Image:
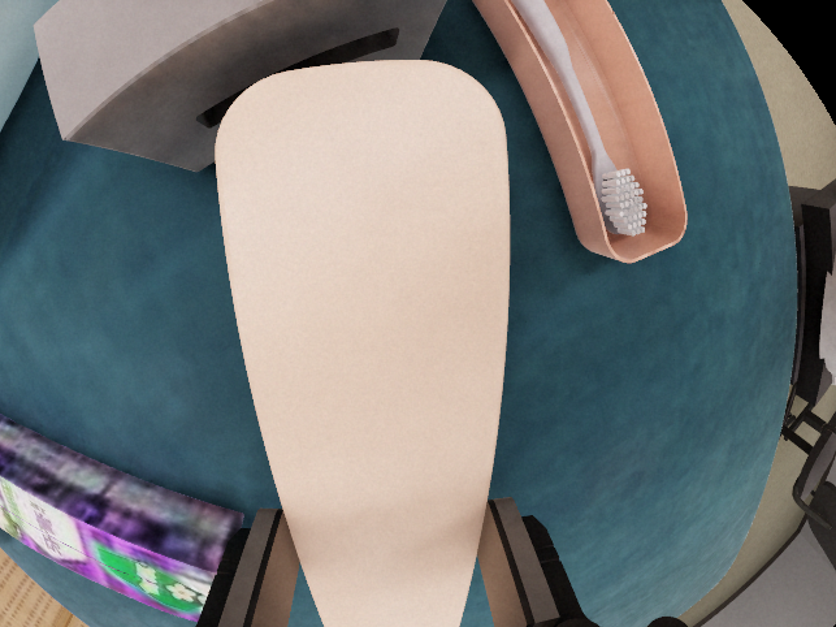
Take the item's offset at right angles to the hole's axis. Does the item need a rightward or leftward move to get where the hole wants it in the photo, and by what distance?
Leftward, 10.4 mm
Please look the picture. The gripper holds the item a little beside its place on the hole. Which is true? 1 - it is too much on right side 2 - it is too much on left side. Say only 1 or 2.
1
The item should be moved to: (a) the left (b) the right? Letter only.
a
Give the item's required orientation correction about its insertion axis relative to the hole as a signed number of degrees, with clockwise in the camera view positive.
4.1°
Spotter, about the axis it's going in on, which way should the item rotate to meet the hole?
Clockwise
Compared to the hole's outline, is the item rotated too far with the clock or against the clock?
against
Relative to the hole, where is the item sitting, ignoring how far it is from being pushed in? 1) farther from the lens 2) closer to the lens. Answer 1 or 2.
2
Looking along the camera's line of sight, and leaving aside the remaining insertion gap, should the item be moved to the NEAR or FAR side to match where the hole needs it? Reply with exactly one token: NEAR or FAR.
FAR
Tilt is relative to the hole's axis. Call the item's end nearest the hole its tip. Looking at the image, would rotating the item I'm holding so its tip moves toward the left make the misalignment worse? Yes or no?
No
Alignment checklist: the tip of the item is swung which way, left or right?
right
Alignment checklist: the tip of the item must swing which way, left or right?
left
